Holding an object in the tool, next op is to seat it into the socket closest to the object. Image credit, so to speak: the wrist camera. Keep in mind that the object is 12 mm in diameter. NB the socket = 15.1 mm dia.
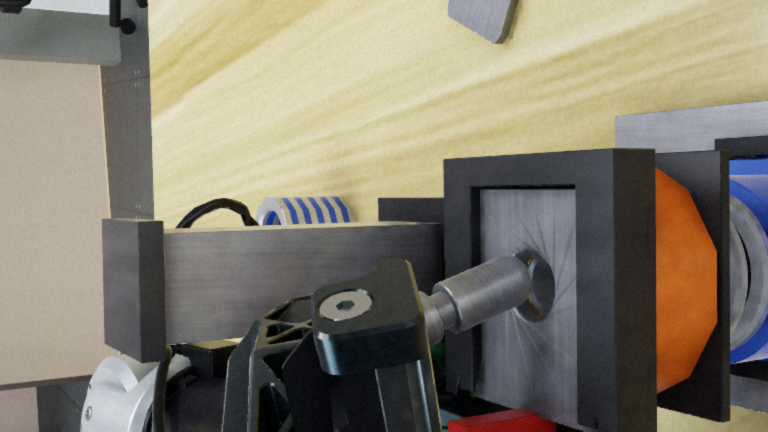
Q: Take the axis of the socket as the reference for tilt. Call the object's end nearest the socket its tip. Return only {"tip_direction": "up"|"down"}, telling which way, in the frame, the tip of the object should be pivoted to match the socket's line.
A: {"tip_direction": "down"}
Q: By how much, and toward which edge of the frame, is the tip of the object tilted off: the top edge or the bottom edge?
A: 17° toward the top edge
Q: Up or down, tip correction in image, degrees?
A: Down 17°
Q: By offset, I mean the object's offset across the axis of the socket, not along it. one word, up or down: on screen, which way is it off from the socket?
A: up
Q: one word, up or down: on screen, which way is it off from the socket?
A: up
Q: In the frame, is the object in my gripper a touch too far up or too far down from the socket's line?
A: up
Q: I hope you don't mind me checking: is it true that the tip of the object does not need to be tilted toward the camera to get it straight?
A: Yes
